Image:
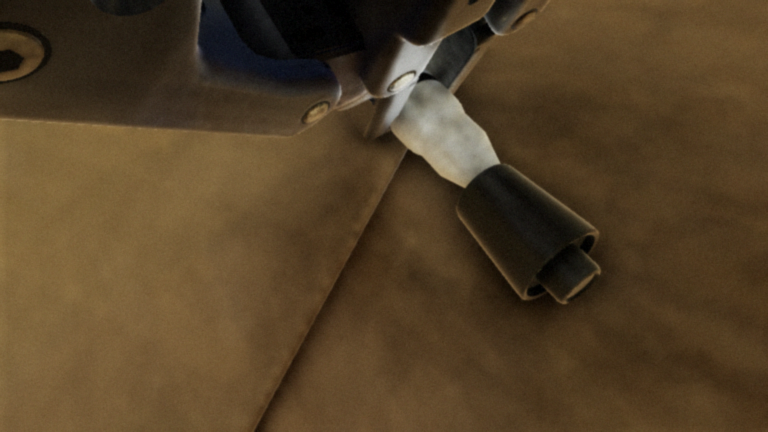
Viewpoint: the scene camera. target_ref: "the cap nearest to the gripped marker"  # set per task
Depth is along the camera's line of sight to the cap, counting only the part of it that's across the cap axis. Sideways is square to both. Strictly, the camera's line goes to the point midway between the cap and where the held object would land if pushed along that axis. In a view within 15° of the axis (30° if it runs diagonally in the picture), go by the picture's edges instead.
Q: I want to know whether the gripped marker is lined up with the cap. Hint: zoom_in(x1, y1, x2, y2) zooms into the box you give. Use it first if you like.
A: zoom_in(400, 80, 610, 290)
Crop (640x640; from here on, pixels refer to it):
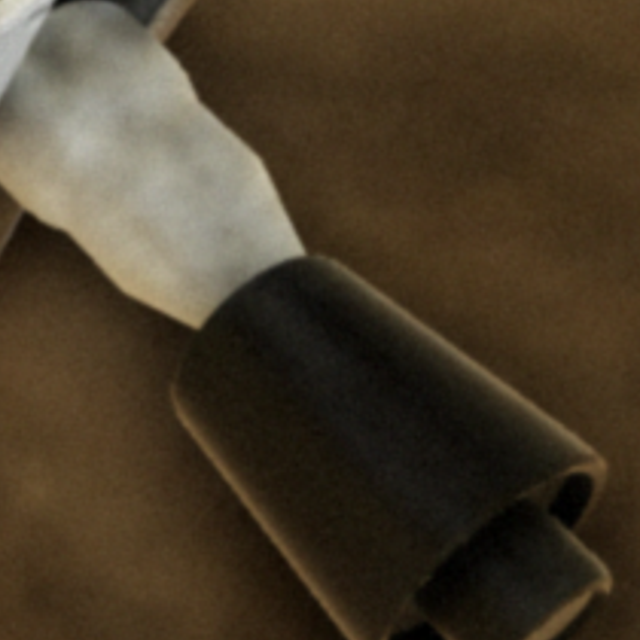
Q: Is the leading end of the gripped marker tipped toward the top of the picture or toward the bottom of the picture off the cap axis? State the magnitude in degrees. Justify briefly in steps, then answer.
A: Leading end at (271, 307)
30 mm back along its center line: (46, 81)
If it were straight, that would be at (42, 87)
The difference has a component of 7.1 px toward the top of the picture
At about 12.07 px/mm, that's 7.1 / 12.07 = 0.6 mm
Its tail end leans asin(0.6 / 30) = 1° that way, so its leading end points toward the bottom of the picture
Final answer: Down, 1 degree
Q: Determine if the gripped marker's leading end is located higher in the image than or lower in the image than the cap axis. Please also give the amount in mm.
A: Higher, 2.4 mm
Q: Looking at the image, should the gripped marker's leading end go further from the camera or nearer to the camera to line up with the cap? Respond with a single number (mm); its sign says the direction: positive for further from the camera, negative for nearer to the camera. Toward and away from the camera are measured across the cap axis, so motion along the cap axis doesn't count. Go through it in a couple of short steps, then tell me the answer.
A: Leading end at (271, 307), cap at (258, 341)
Gap along the axis ≈ 3.2 mm
Pushed straight in, it lands at (300, 334)
Its miss has a component of 24.4 px further from the camera
Scale that way ≈ 6.15 px/mm
Offset = 24.4 / 6.15 = 4.0 mm
Final answer: -4.0
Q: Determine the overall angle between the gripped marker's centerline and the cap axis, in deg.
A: 1 degree
